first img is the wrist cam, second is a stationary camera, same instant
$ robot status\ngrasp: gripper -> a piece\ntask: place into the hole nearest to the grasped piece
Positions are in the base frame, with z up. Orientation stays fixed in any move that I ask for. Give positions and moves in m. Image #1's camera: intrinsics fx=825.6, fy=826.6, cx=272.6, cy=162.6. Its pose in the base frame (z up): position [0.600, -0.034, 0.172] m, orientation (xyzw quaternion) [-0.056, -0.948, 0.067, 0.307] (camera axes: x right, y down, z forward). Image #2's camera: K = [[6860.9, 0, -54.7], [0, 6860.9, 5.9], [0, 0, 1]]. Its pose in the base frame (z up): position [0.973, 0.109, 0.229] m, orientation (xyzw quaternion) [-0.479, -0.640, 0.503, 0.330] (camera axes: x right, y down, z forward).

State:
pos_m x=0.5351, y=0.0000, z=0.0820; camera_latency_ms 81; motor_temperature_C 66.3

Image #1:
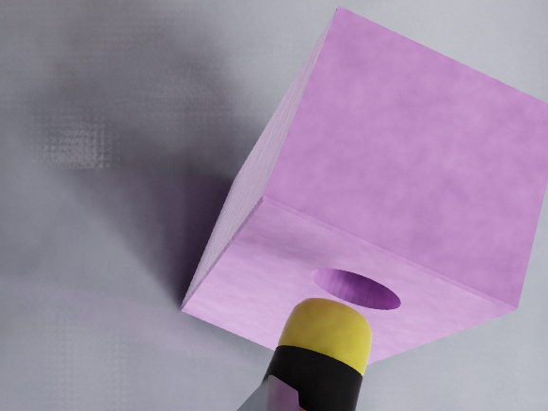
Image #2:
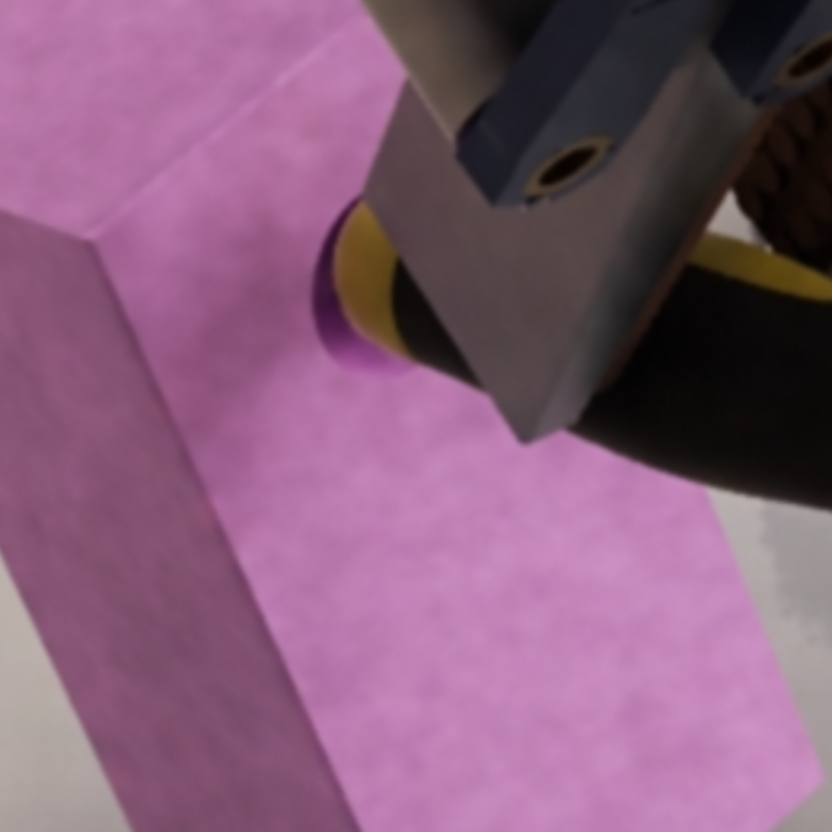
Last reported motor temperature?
66.3 C
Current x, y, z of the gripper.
x=0.5351, y=0.0000, z=0.0820
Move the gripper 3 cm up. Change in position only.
x=0.0000, y=0.0000, z=0.0300
